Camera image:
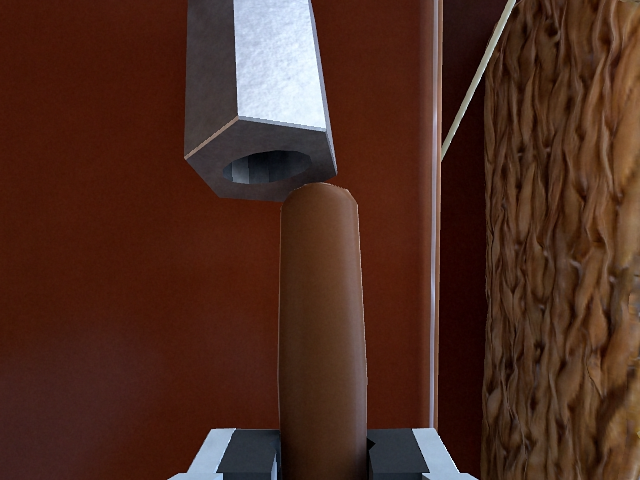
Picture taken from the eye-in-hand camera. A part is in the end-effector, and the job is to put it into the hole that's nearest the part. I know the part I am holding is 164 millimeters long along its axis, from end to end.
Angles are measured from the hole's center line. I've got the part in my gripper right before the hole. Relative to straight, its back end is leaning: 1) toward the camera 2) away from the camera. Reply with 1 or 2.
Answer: 2
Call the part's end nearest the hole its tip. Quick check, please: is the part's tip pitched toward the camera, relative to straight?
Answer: Yes
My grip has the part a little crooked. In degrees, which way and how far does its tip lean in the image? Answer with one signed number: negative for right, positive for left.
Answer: -5°
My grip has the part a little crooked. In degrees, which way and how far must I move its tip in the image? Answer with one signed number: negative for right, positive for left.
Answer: 5°
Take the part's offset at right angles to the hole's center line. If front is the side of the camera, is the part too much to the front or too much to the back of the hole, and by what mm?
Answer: Too much to the back, 4 mm.
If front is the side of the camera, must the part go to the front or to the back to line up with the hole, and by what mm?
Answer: To the front, 4 mm.
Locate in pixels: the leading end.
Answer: [318, 188]
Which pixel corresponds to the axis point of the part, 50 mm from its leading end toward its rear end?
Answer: [321, 432]
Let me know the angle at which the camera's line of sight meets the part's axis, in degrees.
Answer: 76 degrees
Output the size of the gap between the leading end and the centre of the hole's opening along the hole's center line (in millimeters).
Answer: 3 mm
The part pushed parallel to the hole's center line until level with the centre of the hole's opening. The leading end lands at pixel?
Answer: [316, 175]
